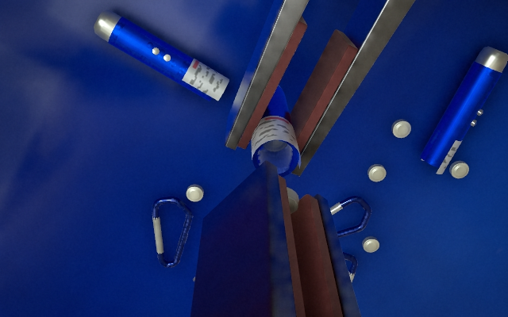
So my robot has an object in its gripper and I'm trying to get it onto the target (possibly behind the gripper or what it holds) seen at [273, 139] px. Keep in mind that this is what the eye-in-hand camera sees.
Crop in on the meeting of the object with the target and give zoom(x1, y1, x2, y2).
zoom(210, 130, 330, 250)
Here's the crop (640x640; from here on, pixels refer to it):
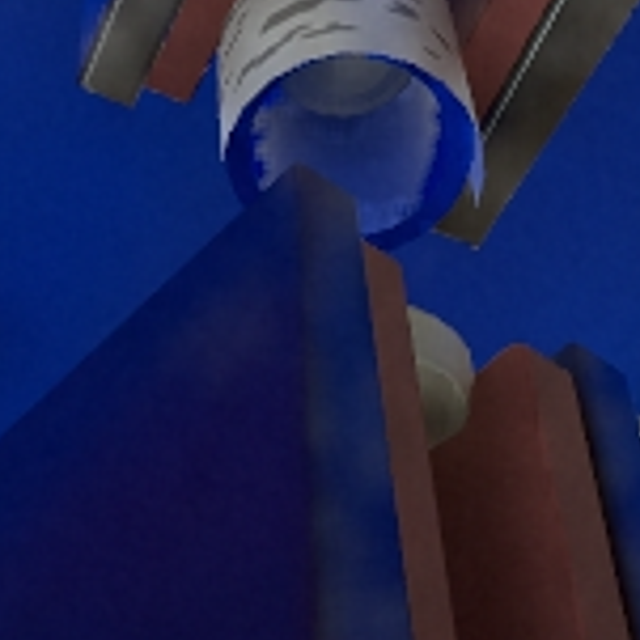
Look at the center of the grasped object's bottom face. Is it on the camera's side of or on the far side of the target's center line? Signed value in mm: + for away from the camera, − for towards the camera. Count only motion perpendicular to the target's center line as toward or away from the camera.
2
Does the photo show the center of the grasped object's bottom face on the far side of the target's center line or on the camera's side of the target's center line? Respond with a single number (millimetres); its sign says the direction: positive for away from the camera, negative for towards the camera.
2
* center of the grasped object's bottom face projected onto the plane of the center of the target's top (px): (344, 84)
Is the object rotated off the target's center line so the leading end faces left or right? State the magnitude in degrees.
right, 11°
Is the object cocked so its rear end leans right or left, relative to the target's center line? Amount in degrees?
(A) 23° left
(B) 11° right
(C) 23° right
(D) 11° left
D
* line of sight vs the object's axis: 53°
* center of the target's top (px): (339, 49)
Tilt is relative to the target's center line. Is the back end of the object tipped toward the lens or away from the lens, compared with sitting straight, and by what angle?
Away from the lens, 23°
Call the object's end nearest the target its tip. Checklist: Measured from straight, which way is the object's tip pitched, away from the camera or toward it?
The tip is pitched 23° toward the camera.
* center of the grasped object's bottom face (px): (375, 356)
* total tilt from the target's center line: 25°
